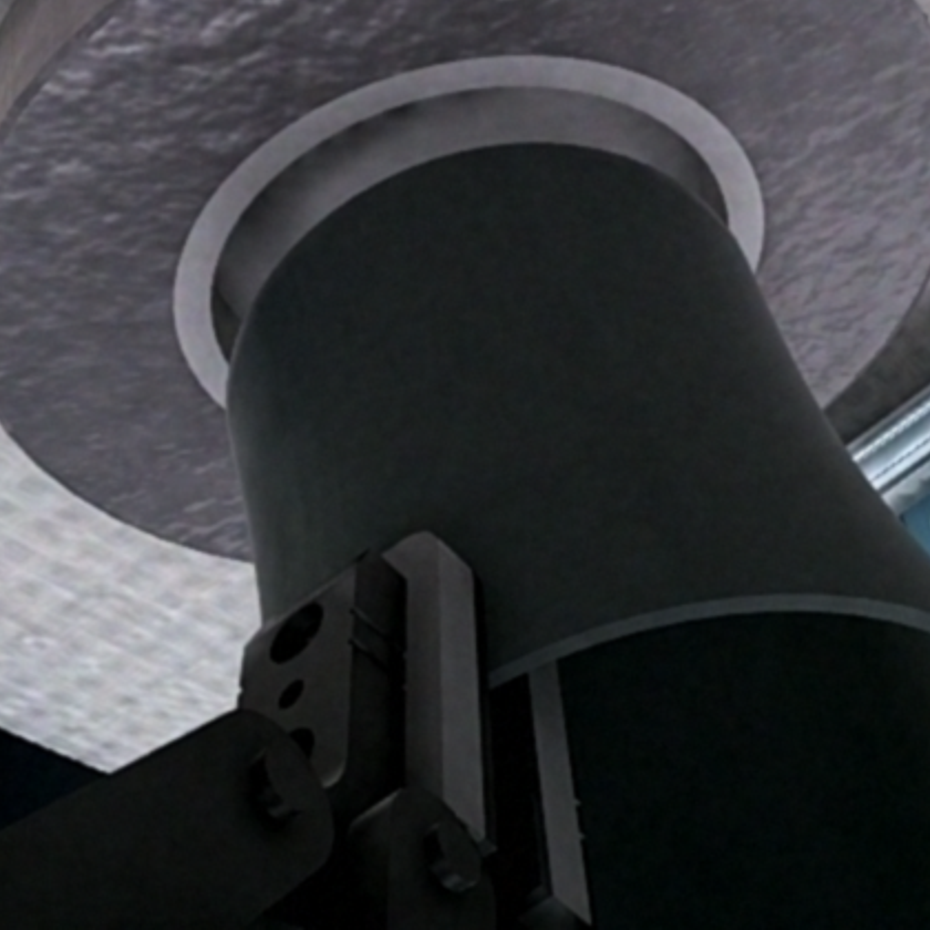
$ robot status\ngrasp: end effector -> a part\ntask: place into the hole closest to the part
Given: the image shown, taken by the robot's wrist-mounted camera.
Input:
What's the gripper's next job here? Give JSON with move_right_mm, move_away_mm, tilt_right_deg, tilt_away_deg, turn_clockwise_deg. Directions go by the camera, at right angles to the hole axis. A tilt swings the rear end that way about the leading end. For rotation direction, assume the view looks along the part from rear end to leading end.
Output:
{"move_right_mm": -0.1, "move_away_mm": 1.2, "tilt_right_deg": -4, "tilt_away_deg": 13, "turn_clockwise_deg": 0}
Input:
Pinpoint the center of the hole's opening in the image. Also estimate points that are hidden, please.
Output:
(473, 285)
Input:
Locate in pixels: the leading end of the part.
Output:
(496, 375)
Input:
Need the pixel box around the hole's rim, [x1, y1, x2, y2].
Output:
[211, 87, 727, 449]
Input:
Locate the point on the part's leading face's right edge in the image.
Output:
(752, 299)
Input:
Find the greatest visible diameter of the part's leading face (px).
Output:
537 px
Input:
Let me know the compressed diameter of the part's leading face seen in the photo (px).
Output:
423 px
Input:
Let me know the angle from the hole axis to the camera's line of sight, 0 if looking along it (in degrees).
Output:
49°
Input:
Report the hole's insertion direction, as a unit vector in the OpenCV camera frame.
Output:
[-0.16, -0.70, 0.69]
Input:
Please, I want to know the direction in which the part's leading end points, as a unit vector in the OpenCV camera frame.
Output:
[-0.19, -0.51, 0.84]
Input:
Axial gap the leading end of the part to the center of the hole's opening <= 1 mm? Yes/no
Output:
No
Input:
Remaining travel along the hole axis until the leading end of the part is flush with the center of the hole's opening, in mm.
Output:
19.4 mm
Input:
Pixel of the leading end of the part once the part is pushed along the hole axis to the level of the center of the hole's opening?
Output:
(473, 280)
